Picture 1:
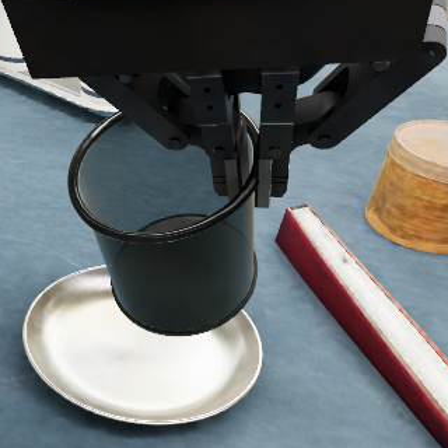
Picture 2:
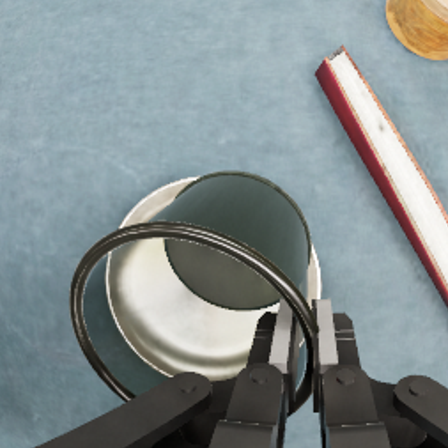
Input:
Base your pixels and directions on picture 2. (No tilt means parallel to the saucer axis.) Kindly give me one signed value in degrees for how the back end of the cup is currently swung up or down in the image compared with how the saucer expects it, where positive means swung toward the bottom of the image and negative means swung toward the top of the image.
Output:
+23°
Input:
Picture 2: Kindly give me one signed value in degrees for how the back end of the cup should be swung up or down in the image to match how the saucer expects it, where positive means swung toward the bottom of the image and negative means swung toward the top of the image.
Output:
-23°
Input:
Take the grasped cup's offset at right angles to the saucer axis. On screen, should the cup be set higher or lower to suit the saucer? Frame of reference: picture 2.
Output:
lower
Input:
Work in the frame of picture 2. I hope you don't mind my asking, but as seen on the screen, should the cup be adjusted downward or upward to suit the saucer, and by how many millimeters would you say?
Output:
Downward, 27 mm
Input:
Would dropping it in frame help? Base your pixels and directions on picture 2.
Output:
Yes
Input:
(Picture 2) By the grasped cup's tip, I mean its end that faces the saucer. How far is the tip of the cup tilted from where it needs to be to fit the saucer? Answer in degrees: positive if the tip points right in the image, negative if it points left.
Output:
+11°
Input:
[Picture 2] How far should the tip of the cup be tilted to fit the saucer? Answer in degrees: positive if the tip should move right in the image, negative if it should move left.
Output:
-11°
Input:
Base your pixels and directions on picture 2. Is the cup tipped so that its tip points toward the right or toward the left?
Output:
Its tip points toward the right.
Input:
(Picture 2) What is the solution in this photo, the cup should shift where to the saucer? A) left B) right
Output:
A
